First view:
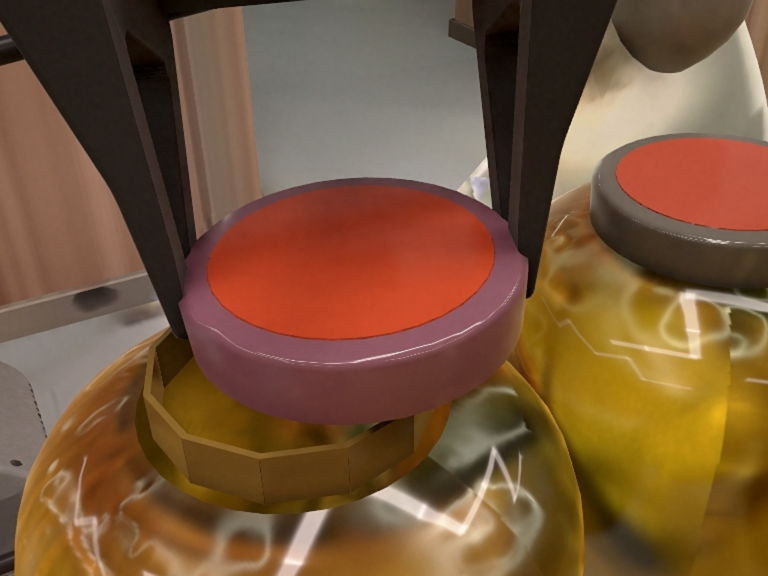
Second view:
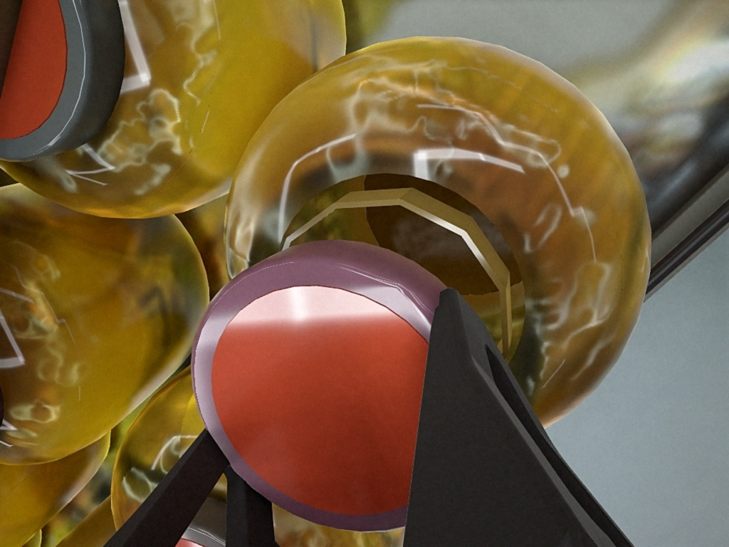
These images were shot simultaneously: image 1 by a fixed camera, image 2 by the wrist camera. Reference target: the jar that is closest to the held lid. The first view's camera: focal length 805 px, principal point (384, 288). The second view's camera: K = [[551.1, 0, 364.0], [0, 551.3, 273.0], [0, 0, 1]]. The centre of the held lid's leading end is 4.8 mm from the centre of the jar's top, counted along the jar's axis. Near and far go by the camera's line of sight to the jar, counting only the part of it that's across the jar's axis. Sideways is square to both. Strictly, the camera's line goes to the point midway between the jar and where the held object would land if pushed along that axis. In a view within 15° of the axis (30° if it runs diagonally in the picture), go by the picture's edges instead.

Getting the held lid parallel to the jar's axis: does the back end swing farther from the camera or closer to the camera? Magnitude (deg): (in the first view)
2° farther
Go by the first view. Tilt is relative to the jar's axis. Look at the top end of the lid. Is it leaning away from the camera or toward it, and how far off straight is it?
Toward the camera, 2 degrees
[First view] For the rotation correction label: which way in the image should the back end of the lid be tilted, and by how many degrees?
Right, 3°
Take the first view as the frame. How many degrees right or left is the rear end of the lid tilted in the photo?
3° left.
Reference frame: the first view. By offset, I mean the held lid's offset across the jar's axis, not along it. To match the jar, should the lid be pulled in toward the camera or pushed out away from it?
Pulled in
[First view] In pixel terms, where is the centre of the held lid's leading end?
(356, 309)
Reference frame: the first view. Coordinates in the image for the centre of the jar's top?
(292, 353)
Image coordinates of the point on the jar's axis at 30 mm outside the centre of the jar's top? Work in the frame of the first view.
(281, 229)
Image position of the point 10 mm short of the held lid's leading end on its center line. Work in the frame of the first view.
(352, 271)
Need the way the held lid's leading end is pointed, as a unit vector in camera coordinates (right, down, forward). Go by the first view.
[0.06, 0.82, 0.56]
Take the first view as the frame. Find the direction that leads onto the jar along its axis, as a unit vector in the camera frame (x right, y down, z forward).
[0.01, 0.84, 0.54]
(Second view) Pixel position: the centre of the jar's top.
(381, 320)
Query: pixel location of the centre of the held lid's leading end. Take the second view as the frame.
(347, 376)
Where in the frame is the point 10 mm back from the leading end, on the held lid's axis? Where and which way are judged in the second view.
(334, 396)
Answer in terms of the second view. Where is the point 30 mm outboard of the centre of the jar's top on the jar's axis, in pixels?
(339, 384)
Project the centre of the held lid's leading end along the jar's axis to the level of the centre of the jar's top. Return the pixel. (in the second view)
(353, 366)
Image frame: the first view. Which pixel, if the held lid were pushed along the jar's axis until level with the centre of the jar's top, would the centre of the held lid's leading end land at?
(357, 327)
